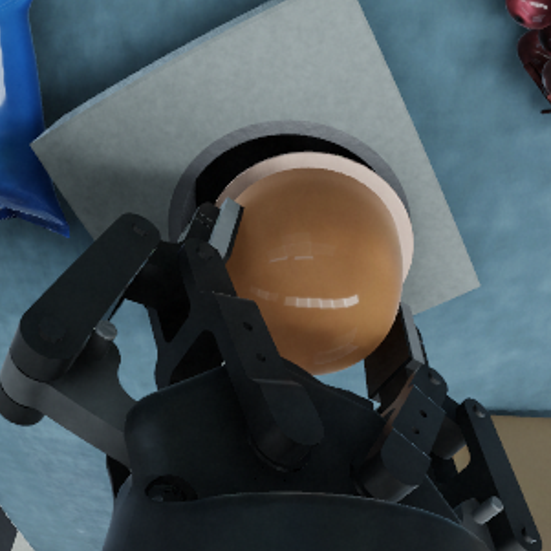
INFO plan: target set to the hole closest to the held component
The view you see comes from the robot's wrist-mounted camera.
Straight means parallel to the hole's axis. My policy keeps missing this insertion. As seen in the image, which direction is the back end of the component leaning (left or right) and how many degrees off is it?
Left, 2 degrees
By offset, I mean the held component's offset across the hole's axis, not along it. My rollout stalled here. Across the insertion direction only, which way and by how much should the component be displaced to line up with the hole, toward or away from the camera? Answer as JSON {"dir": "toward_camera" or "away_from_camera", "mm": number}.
{"dir": "toward_camera", "mm": 3.6}
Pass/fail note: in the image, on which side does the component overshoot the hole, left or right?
Right
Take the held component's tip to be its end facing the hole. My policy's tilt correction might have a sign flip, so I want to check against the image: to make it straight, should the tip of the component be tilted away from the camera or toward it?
The tip should be tilted toward the camera.
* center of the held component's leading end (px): (309, 250)
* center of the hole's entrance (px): (289, 237)
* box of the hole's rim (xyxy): [181, 133, 397, 321]
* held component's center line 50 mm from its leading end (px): (307, 329)
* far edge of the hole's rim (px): (290, 321)
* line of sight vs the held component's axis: 30°
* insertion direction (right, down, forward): [-0.07, -0.40, 0.91]
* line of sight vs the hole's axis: 31°
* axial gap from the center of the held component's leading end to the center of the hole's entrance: 3.8 mm
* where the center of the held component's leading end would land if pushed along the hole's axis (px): (308, 245)
